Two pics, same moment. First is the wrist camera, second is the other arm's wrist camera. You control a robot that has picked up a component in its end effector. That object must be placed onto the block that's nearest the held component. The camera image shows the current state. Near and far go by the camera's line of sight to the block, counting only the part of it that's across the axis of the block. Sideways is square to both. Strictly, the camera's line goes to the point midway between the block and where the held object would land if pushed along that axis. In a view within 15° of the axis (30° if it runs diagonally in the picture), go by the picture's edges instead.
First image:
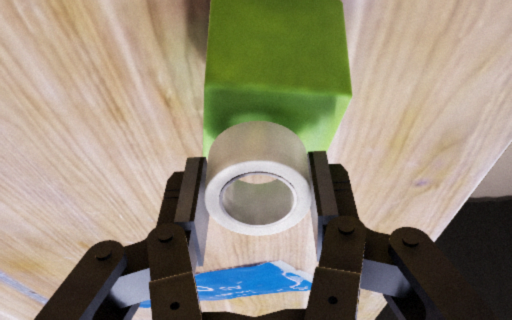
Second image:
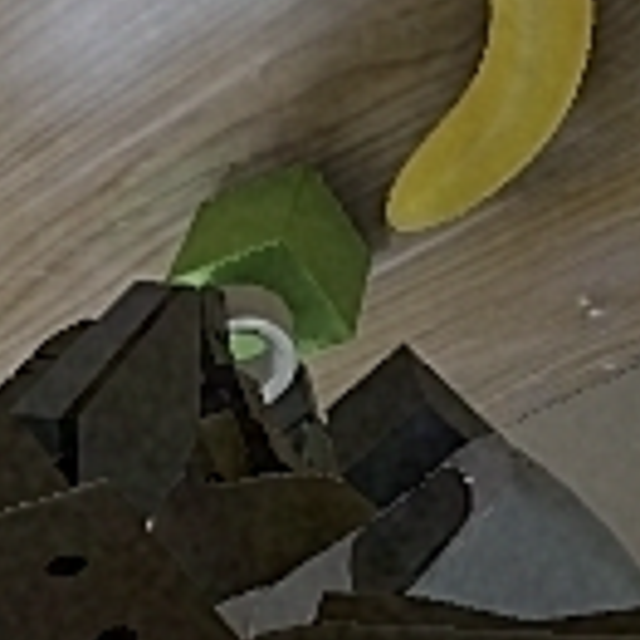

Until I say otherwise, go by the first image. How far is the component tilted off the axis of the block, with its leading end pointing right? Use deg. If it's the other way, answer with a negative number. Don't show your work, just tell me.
-1

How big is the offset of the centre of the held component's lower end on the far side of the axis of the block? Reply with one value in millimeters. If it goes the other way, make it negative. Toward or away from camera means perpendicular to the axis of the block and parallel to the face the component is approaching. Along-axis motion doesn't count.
2.7

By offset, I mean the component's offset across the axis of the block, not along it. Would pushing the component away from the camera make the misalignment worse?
Yes

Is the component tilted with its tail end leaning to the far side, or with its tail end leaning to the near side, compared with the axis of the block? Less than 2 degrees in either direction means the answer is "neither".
near side

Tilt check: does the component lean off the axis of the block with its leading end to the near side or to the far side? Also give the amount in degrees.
far side, 20 degrees

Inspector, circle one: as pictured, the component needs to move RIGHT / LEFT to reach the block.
Right

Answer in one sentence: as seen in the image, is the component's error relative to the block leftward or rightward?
Its error is leftward.

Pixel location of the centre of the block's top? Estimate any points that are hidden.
(270, 131)

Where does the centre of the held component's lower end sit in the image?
(257, 159)

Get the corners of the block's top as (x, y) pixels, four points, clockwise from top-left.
(203, 85), (354, 97), (321, 166), (202, 159)

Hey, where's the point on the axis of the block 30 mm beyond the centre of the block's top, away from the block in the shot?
(270, 198)

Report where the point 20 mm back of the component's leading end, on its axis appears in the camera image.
(258, 195)

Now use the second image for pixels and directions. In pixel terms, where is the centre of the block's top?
(259, 313)

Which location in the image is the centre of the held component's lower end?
(238, 329)

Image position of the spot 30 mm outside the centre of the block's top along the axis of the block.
(240, 372)

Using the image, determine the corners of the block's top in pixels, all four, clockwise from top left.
(160, 285), (282, 240), (355, 341), (239, 381)

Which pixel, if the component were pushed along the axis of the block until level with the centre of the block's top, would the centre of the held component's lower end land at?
(245, 307)

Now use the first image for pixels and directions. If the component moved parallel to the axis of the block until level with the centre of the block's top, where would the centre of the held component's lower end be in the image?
(257, 135)

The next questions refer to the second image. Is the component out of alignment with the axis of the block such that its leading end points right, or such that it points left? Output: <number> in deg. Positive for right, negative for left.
-13

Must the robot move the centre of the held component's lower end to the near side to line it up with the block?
no

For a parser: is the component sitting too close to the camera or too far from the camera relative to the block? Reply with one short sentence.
It is too close to the camera.
